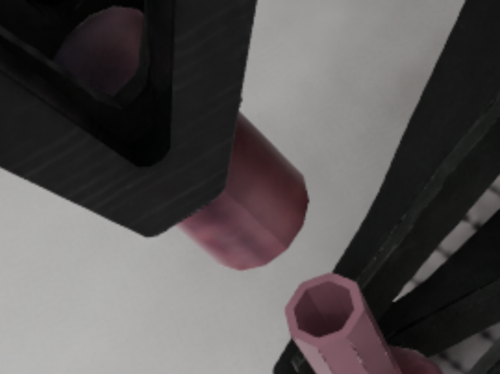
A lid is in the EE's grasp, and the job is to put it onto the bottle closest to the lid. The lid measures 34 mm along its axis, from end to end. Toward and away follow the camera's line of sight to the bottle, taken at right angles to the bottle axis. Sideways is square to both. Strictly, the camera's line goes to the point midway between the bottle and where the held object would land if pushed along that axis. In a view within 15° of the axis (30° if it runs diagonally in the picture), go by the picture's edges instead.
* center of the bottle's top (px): (323, 308)
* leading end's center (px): (258, 217)
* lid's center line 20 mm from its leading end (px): (171, 135)
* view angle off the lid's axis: 43°
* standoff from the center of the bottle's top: 15.4 mm
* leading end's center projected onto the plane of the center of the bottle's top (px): (296, 279)
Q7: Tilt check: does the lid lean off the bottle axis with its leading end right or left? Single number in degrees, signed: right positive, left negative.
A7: 11
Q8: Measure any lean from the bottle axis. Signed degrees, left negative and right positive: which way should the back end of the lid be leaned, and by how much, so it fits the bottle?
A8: +11°
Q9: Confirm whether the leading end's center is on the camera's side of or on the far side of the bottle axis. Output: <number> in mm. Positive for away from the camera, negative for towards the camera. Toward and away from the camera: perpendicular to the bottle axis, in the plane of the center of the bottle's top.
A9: 7.2
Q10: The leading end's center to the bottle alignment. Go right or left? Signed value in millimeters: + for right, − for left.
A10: 1.3
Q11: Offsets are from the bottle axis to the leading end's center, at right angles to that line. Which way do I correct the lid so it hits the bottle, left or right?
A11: right
